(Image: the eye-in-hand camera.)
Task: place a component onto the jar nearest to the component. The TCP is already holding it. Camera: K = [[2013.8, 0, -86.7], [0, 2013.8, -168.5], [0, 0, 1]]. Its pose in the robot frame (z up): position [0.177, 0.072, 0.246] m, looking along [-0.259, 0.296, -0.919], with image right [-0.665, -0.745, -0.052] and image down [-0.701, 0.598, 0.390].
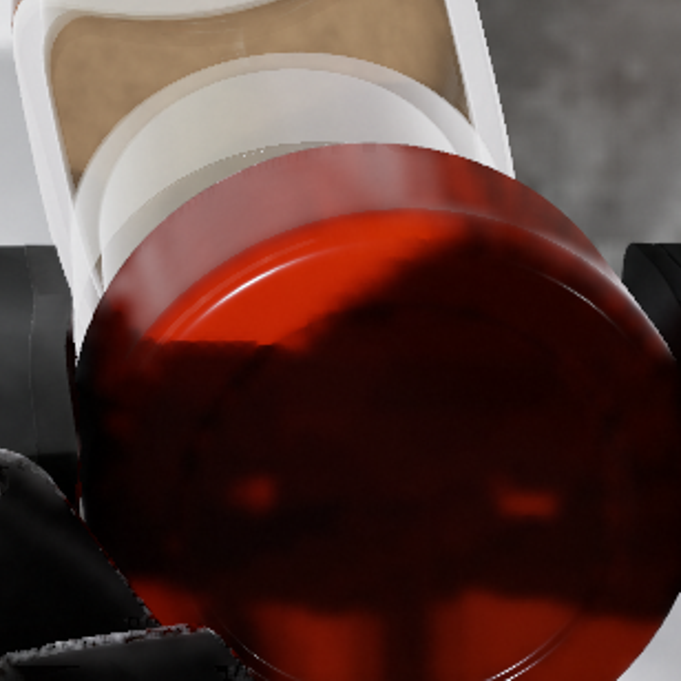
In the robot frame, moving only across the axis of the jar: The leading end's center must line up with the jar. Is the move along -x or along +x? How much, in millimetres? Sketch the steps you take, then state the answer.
Move right ≈ -2.5 mm, along [-0.46, -0.89, 0.00]
Move to the far side ≈ 0.3 mm, along [-0.89, 0.46, 0.00]
x: -2.5 × -0.46 + 0.3 × -0.89 = 0.9 mm
Final answer: +x, 0.9 mm
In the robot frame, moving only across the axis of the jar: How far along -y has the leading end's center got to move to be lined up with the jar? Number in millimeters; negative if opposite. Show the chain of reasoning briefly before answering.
Move right ≈ -2.5 mm, along [-0.46, -0.89, 0.00]
Move to the far side ≈ 0.3 mm, along [-0.89, 0.46, 0.00]
y: -2.5 × -0.89 + 0.3 × 0.46 = 2.4 mm
Final answer: -2.4
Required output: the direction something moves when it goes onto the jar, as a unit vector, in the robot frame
[0.00, 0.00, -1.00]
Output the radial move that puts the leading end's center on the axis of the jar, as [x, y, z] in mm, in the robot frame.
[0.9, 2.4, 0.0]
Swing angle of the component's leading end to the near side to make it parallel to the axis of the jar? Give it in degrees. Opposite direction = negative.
11
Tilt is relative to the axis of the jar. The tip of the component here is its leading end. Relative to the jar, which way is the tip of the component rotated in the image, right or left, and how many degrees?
Left, 5 degrees
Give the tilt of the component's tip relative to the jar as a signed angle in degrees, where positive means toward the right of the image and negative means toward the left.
-5°
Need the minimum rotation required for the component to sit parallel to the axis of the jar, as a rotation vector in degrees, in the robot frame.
[-9, -7, 0]
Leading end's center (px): x=355, y=408
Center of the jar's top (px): x=308, y=340
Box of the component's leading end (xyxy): [71, 140, 640, 661]
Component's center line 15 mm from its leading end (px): x=398, y=509
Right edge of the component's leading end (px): x=639, y=347
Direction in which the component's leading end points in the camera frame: [0.02, -0.19, 0.98]
